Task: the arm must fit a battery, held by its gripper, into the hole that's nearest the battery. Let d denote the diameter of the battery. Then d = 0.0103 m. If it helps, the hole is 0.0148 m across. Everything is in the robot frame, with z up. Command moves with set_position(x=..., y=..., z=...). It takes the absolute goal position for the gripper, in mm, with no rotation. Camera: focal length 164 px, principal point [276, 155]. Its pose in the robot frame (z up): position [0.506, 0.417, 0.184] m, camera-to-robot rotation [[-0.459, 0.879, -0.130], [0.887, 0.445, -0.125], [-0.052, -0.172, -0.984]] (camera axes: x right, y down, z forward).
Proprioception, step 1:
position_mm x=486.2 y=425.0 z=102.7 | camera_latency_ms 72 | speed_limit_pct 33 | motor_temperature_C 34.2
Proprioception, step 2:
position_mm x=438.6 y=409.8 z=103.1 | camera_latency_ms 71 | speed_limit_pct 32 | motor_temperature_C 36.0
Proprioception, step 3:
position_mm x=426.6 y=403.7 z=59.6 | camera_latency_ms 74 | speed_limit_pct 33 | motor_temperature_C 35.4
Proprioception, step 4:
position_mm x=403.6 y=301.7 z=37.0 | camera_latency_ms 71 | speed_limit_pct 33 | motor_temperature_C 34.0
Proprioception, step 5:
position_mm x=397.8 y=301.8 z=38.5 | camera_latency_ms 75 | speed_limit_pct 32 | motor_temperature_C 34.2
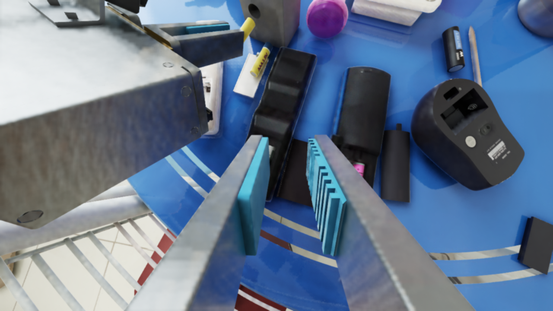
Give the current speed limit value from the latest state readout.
32%
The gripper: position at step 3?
x=426.6 y=403.7 z=59.6
